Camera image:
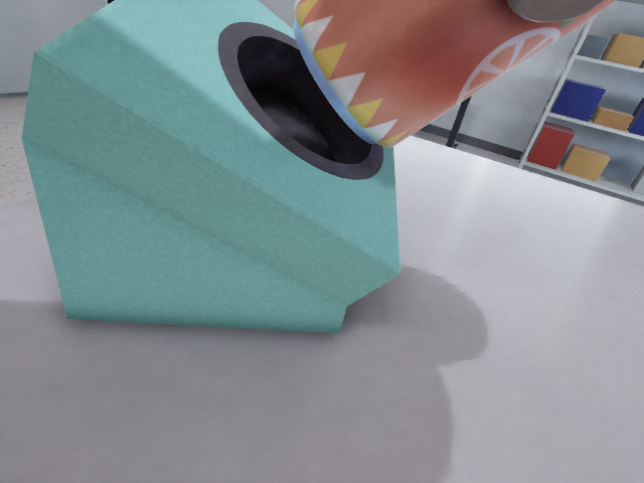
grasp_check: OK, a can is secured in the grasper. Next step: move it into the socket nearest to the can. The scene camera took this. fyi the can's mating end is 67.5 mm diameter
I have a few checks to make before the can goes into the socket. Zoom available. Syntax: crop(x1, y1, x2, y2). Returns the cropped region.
crop(220, 0, 510, 290)
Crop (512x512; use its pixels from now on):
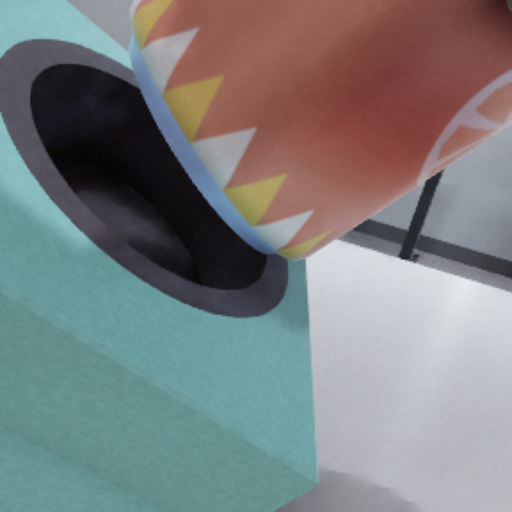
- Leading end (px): (205, 152)
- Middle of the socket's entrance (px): (161, 174)
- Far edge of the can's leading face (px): (216, 130)
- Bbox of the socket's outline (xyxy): [30, 63, 266, 289]
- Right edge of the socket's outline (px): (264, 270)
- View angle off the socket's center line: 65°
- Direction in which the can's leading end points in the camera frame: [-0.78, 0.45, 0.43]
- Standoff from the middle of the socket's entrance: 10.5 mm
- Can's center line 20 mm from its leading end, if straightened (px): (263, 82)
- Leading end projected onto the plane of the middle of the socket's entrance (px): (178, 184)
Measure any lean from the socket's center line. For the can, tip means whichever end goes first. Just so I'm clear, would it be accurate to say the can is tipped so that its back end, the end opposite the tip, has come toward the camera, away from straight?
No
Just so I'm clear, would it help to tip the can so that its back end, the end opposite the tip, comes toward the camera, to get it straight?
Yes
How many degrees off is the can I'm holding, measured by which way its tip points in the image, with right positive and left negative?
-12°
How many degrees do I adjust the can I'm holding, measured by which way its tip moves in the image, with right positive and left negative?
12°
